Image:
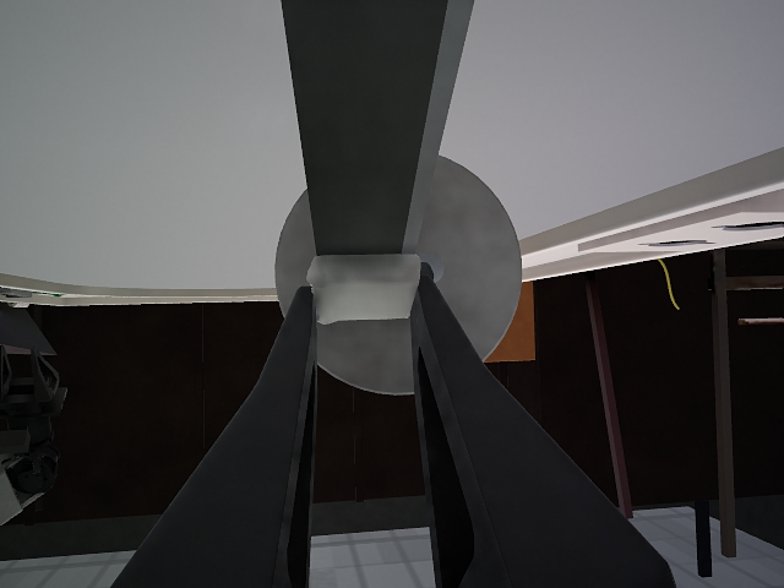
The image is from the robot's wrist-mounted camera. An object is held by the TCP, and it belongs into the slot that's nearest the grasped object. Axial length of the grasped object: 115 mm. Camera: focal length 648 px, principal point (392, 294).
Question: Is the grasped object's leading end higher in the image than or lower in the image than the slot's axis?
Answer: lower
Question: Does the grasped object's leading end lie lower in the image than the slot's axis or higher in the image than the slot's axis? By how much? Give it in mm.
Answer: lower, 12.1 mm
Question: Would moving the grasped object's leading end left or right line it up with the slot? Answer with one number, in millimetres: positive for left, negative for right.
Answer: -9.4
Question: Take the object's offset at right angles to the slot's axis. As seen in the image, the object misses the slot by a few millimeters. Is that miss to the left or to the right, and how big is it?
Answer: To the left, 9.4 mm
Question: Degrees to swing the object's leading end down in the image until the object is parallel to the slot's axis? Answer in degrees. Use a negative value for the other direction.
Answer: -16
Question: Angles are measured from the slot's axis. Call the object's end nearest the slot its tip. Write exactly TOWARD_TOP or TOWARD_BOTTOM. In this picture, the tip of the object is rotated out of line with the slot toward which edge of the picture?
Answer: TOWARD_BOTTOM
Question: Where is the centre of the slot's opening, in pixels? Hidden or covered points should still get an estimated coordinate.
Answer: (399, 270)
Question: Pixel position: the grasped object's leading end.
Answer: (364, 311)
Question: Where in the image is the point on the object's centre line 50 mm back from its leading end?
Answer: (370, 216)
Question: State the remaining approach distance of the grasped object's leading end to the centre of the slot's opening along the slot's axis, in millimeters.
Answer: Unclear when looking along the axis: probably 27 to 46 mm. A look from the side would settle it.
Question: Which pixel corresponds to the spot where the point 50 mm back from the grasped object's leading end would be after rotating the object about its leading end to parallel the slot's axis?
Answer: (360, 306)
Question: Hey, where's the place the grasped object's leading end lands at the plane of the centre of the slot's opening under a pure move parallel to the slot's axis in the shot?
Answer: (366, 313)
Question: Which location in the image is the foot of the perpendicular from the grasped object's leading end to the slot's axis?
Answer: (405, 258)
